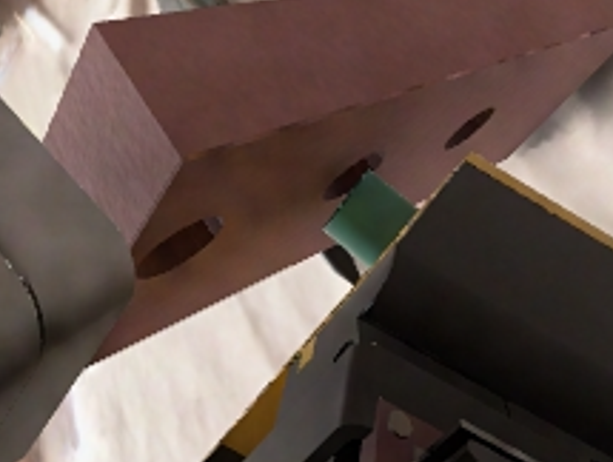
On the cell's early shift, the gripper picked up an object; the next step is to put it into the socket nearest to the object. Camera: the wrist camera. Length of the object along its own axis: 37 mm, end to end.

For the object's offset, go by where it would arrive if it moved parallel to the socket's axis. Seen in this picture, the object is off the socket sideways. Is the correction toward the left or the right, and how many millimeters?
Toward the right, 4.3 mm
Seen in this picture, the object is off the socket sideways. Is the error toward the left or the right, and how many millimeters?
Toward the left, 4.3 mm
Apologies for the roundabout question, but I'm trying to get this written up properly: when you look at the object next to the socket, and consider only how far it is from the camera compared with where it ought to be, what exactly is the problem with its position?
It's too close to the camera
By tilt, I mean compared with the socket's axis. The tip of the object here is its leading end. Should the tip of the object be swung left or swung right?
It should be swung right.
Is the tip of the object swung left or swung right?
It's swung left.
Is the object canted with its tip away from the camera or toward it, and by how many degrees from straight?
Tip toward the camera, 14°
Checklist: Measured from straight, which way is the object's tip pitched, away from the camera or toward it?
The tip is pitched 14° toward the camera.
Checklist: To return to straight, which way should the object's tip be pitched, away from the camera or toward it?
The tip should be pitched 14° away from the camera.
